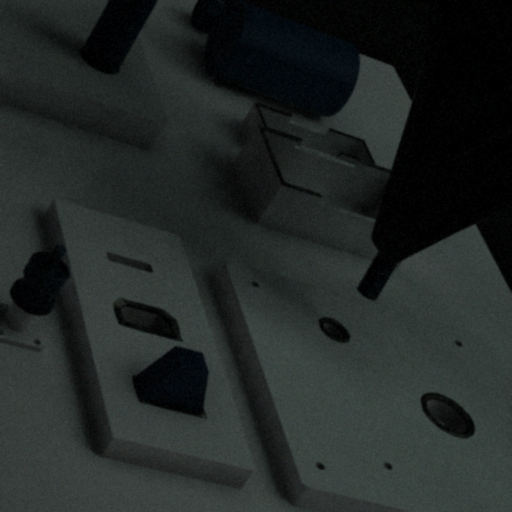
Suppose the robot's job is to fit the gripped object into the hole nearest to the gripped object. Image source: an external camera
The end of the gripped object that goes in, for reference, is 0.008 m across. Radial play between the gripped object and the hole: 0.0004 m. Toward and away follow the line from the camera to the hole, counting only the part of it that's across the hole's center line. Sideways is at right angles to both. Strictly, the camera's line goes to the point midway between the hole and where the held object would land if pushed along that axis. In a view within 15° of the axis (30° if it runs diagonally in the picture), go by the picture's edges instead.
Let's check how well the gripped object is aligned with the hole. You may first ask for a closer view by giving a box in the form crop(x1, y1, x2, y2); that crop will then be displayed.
crop(300, 220, 460, 380)
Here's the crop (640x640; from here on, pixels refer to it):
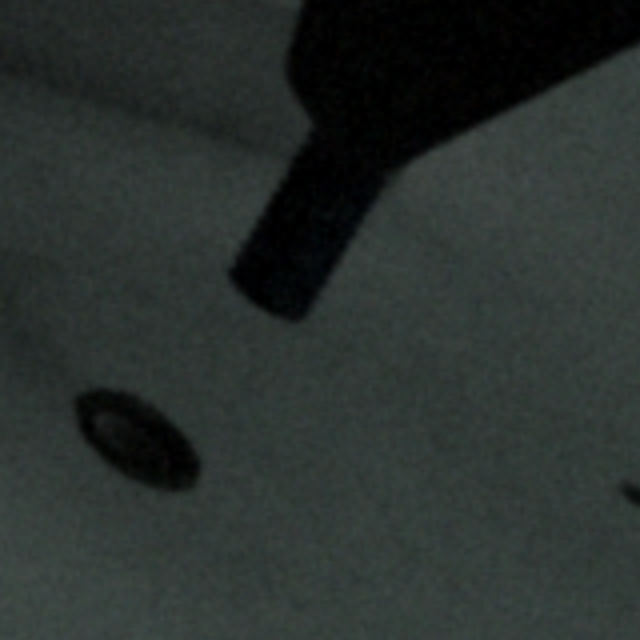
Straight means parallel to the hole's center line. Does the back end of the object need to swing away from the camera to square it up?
No
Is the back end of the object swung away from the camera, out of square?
Yes
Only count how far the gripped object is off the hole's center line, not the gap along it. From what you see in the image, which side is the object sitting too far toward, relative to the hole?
The right
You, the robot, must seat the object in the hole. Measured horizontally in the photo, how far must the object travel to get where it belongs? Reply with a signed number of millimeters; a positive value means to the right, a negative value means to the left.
-2.1 mm
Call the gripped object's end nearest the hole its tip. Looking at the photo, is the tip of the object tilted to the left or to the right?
To the right.
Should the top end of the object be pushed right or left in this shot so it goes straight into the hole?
Right.
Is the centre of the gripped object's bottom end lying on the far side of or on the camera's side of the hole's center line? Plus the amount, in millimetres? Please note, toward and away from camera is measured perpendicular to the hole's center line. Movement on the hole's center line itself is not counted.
2.8 mm to the camera's side
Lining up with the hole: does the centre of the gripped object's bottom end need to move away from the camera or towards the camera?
away
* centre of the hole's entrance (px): [137, 438]
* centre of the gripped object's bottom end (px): [265, 296]
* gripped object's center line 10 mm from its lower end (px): [321, 201]
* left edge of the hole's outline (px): [95, 409]
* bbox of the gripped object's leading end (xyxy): [224, 270, 306, 323]
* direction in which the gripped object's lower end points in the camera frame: [-0.47, 0.83, 0.31]
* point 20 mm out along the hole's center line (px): [252, 271]
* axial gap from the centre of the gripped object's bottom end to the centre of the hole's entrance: 20.1 mm
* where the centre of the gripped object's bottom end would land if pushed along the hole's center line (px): [148, 464]
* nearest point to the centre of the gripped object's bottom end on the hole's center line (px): [253, 270]
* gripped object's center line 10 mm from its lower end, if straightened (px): [324, 211]
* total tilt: 10.2 deg
